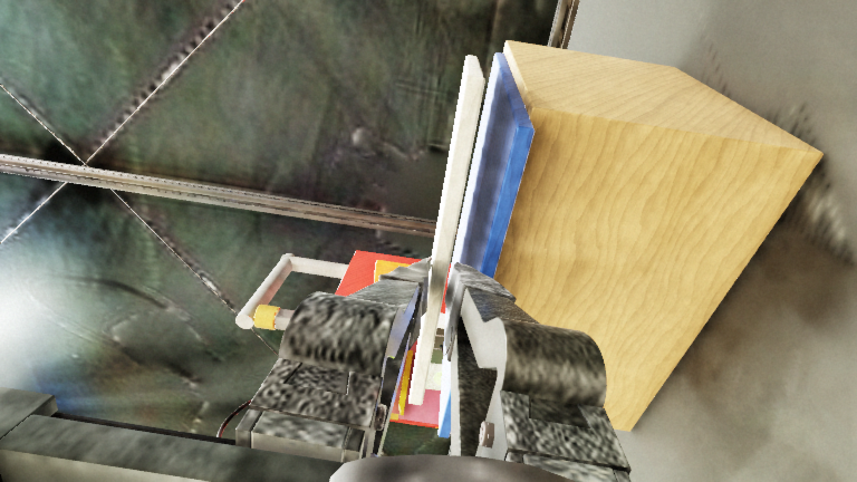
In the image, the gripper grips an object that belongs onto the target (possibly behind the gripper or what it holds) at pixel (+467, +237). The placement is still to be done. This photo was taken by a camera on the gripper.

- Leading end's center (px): (452,219)
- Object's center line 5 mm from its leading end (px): (441,217)
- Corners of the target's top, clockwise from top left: (495,50), (517,125), (437,438), (447,281)
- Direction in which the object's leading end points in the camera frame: [0.99, 0.17, -0.01]
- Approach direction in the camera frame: [0.99, 0.15, 0.01]
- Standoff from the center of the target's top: 11.5 mm
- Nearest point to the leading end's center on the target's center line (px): (446,234)
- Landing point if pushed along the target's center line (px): (476,223)

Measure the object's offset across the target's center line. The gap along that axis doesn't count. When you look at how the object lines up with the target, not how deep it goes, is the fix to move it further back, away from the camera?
Yes

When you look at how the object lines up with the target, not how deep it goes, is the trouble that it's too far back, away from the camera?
No

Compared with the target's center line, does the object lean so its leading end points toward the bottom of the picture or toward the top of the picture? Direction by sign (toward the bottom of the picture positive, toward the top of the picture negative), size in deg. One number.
1

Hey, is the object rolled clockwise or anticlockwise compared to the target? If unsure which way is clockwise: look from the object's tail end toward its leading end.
Anticlockwise

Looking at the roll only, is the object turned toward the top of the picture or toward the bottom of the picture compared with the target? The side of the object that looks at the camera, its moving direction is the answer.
Up

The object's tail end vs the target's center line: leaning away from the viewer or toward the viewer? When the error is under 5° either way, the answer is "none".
none

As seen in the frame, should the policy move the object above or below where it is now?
Below

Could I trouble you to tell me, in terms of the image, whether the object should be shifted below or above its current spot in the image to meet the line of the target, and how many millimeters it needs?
Below, 7.5 mm
